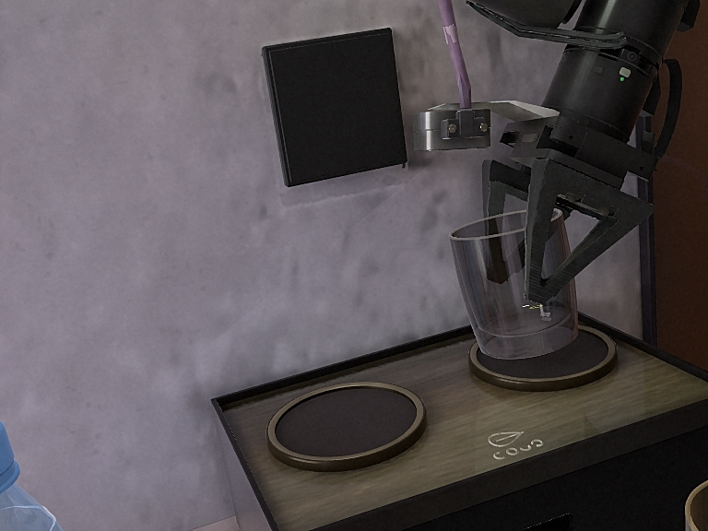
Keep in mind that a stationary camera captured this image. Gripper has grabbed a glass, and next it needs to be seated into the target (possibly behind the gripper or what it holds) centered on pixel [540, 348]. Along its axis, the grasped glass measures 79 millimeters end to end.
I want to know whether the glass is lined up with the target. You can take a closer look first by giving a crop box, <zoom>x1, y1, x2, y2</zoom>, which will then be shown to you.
<zoom>420, 200, 690, 470</zoom>
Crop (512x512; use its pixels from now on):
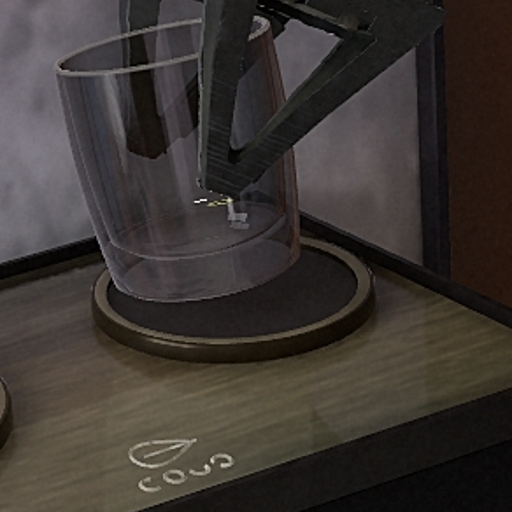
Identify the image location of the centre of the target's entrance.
[229, 282]
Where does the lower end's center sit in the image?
[206, 268]
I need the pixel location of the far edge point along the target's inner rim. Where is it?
[224, 234]
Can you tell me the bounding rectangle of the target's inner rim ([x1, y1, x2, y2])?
[104, 234, 359, 337]
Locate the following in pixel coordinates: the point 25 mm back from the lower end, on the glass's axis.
[191, 198]
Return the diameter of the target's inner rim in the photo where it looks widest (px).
255
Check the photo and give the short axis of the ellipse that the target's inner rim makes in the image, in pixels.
103
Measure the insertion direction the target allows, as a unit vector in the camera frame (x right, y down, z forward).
[0.14, 0.95, 0.29]
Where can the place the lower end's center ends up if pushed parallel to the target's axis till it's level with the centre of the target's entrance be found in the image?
[207, 286]
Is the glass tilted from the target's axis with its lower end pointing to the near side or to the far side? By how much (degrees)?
5 degrees to the near side
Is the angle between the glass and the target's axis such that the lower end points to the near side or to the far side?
Near side
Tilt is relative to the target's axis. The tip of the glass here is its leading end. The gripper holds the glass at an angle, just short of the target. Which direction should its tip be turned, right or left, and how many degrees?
Left, 7 degrees
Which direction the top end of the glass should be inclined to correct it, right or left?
It should be inclined to the right.
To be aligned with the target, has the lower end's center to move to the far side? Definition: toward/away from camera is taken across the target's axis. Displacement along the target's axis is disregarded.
Yes
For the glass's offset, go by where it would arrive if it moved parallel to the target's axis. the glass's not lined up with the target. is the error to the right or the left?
to the left
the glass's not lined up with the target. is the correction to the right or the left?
to the right
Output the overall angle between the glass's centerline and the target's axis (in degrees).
8
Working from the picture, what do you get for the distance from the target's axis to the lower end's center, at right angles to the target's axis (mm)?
7.4
